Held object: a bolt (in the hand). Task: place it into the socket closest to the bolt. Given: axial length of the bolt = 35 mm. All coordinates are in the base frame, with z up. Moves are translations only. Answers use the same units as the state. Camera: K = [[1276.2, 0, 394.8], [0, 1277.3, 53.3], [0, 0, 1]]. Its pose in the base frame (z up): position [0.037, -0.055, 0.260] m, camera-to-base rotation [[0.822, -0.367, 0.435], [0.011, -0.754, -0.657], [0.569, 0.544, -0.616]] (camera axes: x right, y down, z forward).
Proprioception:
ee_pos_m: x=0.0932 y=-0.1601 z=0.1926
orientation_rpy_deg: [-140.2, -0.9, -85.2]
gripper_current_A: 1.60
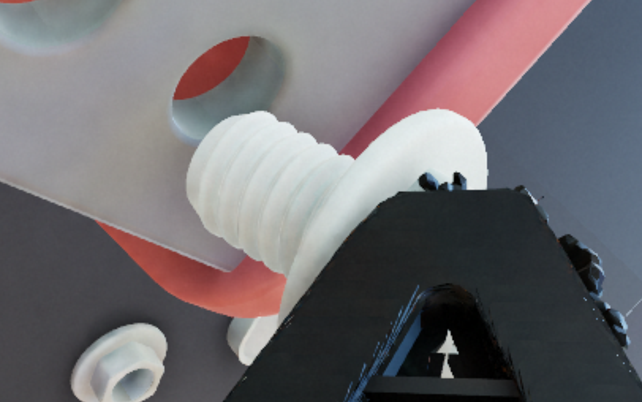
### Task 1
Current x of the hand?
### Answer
0.0932
